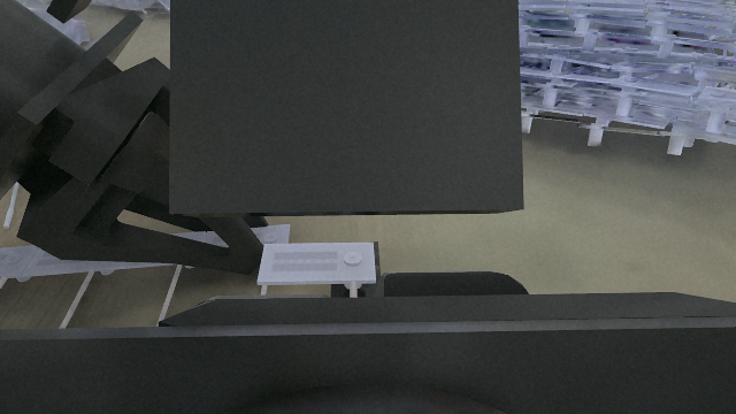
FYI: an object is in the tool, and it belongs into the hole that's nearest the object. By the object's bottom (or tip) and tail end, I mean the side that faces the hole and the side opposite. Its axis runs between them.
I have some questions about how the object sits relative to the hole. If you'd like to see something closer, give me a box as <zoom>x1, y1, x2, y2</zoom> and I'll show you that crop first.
<zoom>280, 220, 400, 340</zoom>
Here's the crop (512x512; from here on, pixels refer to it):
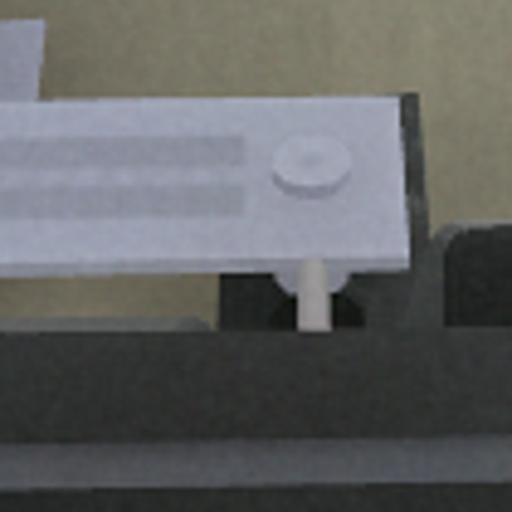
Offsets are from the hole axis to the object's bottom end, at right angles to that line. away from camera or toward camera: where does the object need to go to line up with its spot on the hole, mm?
toward camera, 2.8 mm
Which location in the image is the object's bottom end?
(312, 272)
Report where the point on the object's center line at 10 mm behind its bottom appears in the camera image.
(311, 178)
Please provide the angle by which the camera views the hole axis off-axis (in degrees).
47°
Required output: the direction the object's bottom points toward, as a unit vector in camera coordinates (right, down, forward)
[-0.01, 0.83, 0.56]
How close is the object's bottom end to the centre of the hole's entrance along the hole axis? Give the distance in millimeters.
3.1 mm
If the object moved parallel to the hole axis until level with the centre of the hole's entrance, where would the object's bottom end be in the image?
(315, 301)
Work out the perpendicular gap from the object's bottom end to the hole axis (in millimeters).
2.8 mm
